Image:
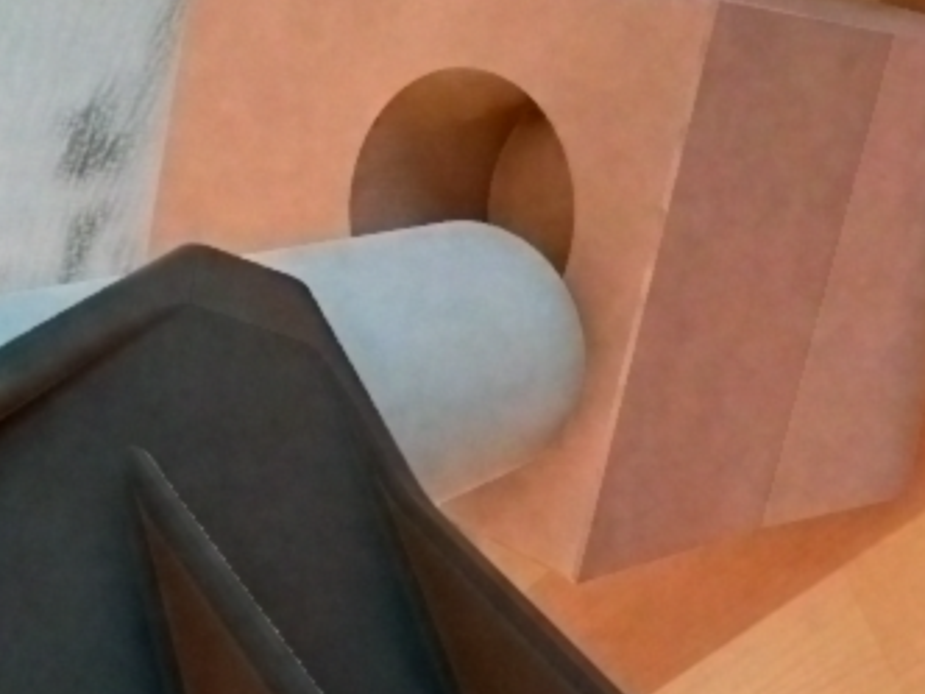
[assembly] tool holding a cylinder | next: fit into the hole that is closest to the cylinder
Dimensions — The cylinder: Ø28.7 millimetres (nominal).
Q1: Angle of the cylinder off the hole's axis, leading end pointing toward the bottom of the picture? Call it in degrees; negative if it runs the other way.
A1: -4.9
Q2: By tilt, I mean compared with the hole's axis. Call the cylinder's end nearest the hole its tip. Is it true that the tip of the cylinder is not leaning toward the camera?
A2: Yes
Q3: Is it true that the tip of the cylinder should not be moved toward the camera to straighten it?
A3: No
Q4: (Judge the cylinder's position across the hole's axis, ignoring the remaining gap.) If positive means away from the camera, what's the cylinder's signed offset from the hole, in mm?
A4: -3.2 mm
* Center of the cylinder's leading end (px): (468, 348)
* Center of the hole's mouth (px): (455, 212)
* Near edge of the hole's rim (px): (574, 202)
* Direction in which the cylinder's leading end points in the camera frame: [0.51, -0.13, 0.85]
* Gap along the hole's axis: 2.8 mm
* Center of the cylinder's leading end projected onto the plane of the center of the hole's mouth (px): (484, 346)
